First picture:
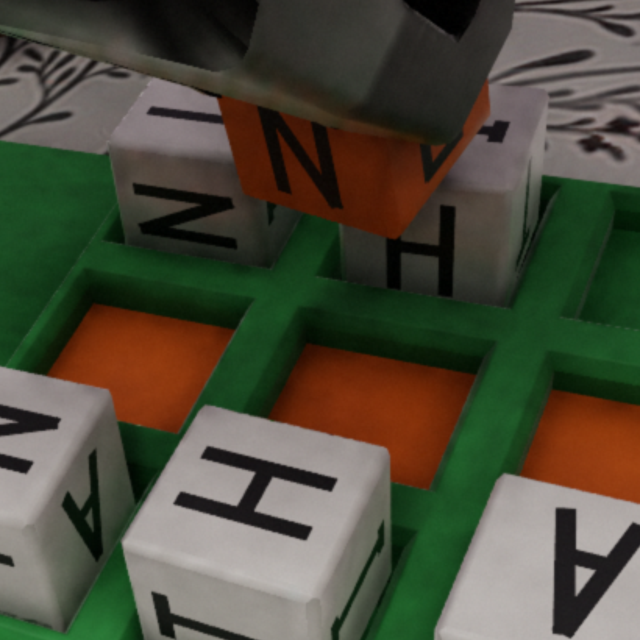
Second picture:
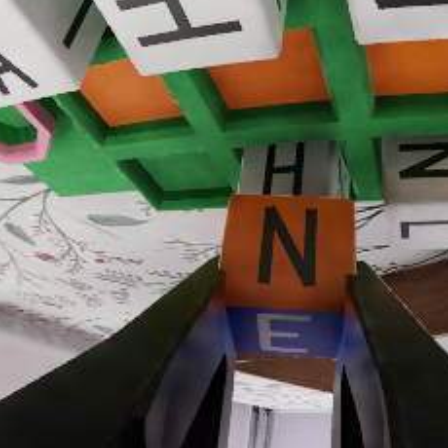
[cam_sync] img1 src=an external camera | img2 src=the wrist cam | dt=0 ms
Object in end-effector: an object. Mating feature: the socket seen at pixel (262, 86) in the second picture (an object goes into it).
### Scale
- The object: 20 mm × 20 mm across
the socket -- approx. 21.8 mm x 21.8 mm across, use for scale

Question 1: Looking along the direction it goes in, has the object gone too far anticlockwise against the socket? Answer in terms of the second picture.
No
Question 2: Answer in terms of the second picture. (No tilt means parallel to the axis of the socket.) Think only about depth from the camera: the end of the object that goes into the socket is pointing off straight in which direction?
Away from the camera
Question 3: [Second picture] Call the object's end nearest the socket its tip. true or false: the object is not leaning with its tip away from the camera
false
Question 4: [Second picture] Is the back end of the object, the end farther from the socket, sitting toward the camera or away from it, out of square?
Toward the camera
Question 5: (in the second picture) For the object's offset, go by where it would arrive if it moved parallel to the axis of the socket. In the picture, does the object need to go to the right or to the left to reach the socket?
It needs to go to the left.
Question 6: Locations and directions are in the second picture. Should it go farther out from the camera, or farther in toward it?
Farther in toward the camera, 11.6 mm.
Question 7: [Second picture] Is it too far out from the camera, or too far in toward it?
Too far out from the camera, 11.6 mm.
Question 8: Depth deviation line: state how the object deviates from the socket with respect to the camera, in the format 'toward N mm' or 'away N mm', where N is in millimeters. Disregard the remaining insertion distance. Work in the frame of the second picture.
away 11.6 mm
